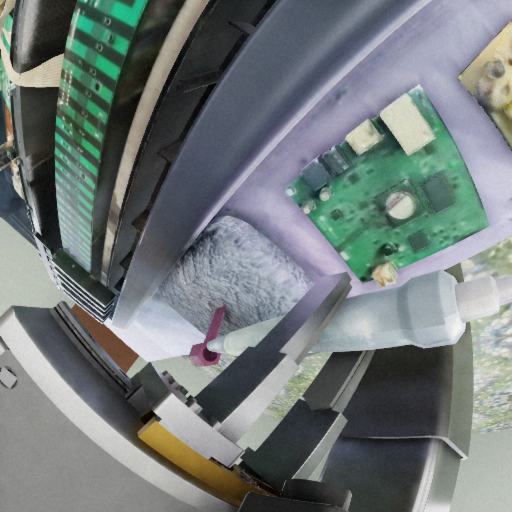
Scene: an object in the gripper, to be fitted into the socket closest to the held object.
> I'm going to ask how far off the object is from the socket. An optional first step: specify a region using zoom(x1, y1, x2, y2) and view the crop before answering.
zoom(180, 310, 280, 410)
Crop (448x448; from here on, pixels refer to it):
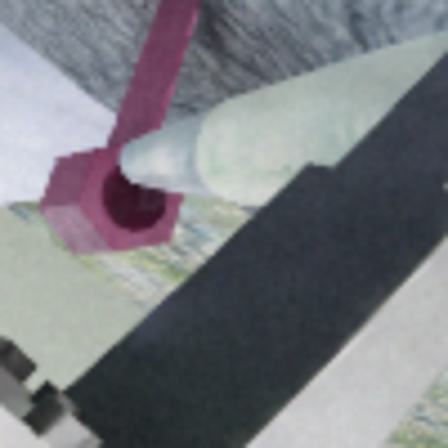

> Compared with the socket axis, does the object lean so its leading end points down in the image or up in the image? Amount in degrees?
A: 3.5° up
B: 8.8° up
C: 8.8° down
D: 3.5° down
A

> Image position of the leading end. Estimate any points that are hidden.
[139, 161]

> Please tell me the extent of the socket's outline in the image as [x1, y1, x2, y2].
[101, 161, 166, 231]

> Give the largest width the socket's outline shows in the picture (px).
71 px

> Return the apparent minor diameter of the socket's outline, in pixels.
64 px

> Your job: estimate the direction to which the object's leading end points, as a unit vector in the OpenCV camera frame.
[-0.59, 0.32, 0.74]

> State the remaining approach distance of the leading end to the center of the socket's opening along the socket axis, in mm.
0.7 mm

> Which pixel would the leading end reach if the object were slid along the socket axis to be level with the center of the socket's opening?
[137, 161]
